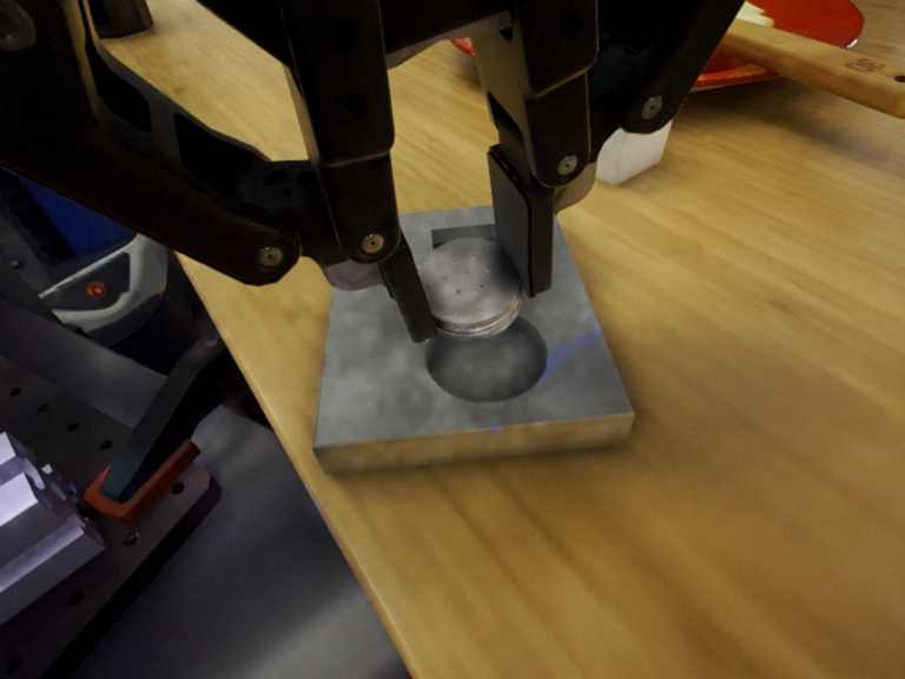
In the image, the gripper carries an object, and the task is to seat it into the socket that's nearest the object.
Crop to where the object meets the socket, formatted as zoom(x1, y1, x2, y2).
zoom(340, 250, 560, 470)
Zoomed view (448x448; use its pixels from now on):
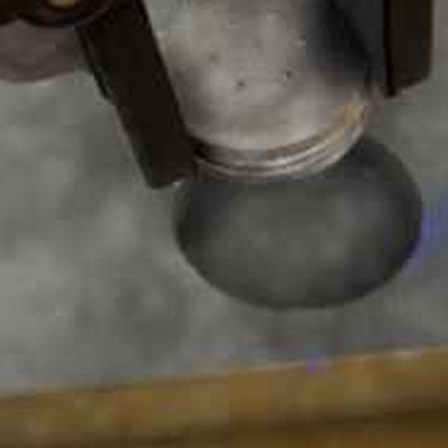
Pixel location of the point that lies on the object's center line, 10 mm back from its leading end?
[256, 52]
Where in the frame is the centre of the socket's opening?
[296, 207]
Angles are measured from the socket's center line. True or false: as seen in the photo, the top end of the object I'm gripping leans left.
True
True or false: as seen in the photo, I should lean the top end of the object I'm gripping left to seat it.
False
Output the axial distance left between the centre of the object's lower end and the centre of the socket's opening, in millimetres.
12.2
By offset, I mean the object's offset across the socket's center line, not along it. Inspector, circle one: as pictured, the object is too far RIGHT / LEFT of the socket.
Left
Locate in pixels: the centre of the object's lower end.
[264, 94]
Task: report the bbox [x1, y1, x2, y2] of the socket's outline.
[172, 120, 422, 309]
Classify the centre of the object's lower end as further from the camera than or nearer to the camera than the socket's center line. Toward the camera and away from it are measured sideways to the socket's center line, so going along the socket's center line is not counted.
Further
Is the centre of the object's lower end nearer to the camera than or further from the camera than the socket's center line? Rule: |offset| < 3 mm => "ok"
Further
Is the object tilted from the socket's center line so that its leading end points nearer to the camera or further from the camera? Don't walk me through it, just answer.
Further
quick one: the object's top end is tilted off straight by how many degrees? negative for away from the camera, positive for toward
+13°
